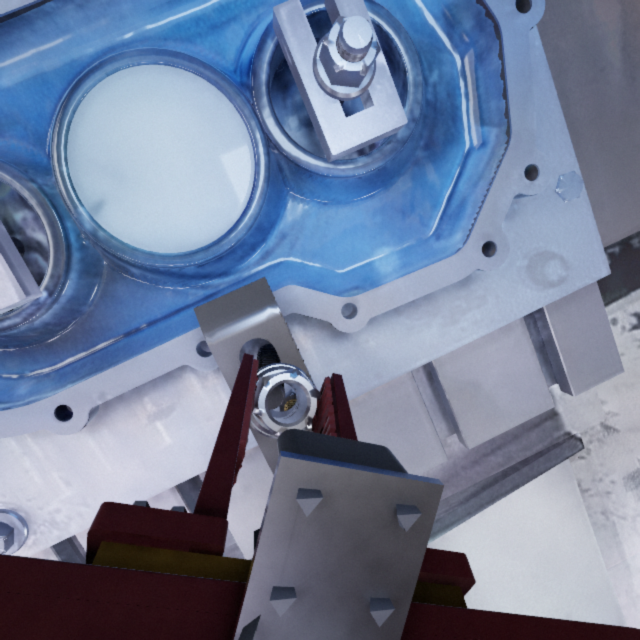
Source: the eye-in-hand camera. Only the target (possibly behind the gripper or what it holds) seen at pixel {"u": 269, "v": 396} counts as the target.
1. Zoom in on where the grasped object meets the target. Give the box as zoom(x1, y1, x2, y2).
zoom(230, 350, 340, 460)
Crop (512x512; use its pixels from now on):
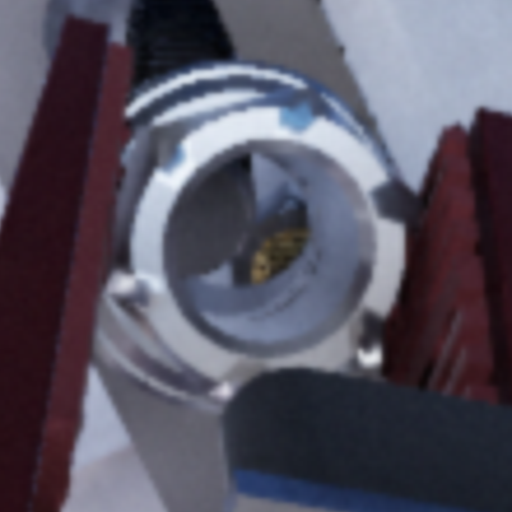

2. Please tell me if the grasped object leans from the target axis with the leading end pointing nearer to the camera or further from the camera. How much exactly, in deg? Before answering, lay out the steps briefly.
Leading end at [229, 232]
20 mm back along its center line: [261, 243]
If it were straight, that would be at [236, 313]
The difference has a component of 63.3 px nearer to the camera
At about 11.51 px/mm, that's 63.3 / 11.51 = 5.5 mm
Its tail end leans asin(5.5 / 20) = 16° that way, so its leading end points further from the camera
=> 16 degrees further

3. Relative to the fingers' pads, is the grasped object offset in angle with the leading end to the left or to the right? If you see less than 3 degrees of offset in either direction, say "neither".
neither

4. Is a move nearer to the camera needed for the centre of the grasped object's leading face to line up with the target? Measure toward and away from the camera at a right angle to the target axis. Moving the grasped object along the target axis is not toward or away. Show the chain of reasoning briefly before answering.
Leading end at [229, 232], target at [183, 217]
Gap along the axis ≈ 10.9 mm
Pushed straight on, it lands at [226, 195]
Its miss has a component of 19.0 px nearer to the camera
Scale that way ≈ 9.72 px/mm
Offset = 19.0 / 9.72 = 2.0 mm
=> No

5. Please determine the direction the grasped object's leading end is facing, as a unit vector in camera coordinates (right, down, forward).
[-0.23, 0.14, 0.96]

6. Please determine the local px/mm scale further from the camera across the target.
9.7

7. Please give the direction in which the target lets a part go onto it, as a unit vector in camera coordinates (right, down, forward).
[-0.13, -0.14, 0.98]

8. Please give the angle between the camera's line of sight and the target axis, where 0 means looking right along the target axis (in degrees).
19

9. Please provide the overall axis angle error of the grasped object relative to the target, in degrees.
17
